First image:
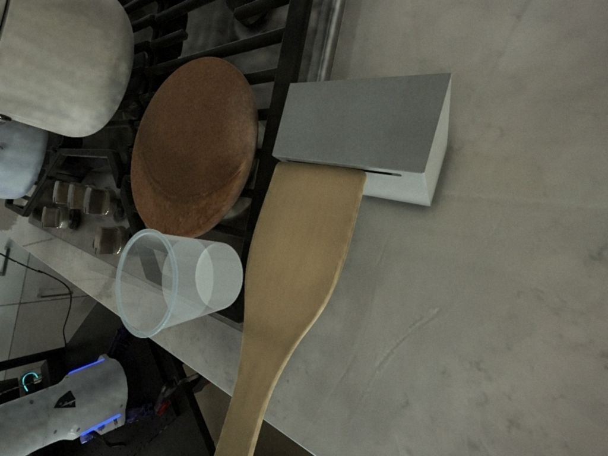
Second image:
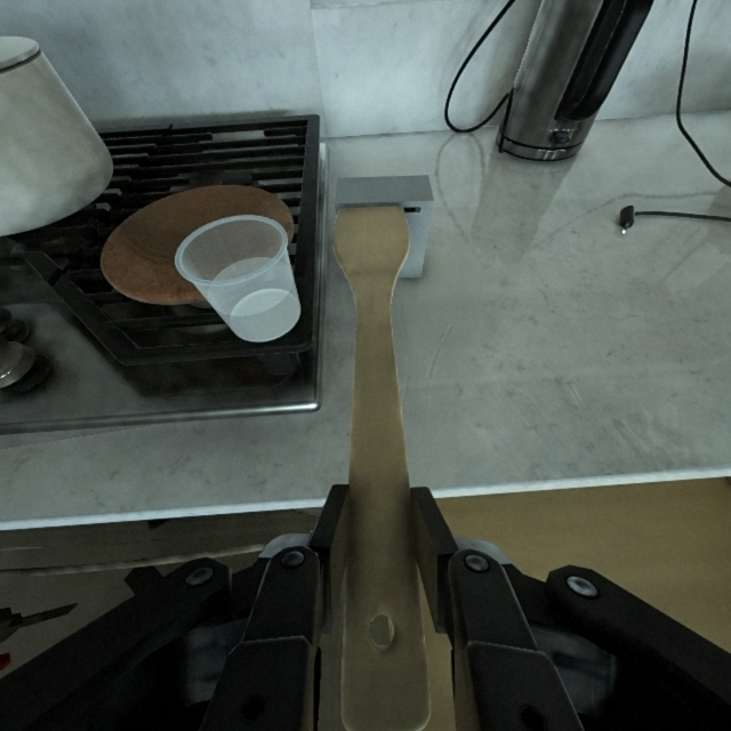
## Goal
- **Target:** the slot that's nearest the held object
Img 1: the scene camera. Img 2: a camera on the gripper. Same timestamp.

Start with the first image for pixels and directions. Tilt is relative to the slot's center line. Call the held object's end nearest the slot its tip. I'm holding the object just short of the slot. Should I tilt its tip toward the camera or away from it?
Toward the camera.
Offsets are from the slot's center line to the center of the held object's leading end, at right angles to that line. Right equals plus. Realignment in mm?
10.8 mm
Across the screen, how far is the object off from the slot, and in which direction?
10.8 mm to the left
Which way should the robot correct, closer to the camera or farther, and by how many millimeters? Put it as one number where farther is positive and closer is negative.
-2.5 mm
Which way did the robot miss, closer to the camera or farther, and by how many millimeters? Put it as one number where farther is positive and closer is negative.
+2.5 mm
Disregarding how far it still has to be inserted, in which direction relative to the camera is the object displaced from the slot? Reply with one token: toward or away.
away
